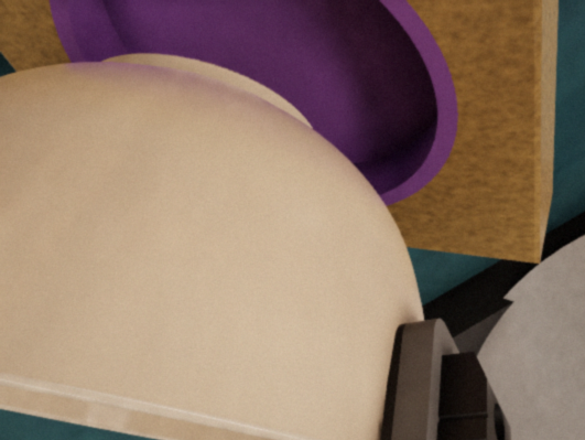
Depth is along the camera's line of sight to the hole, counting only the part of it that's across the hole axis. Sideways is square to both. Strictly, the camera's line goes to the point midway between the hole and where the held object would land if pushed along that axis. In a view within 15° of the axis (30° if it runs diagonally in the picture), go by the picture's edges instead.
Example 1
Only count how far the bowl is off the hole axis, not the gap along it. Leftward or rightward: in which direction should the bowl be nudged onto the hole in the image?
Rightward
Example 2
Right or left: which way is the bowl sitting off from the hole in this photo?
left
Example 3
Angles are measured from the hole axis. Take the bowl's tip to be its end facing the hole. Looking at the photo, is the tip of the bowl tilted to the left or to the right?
To the left.
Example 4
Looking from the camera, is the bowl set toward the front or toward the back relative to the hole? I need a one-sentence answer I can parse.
It is set toward the back.
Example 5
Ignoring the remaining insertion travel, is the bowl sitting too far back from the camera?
Yes.
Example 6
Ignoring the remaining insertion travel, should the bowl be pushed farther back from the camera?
No.
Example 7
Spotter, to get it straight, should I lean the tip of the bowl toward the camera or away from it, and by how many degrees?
Away from the camera, 7°
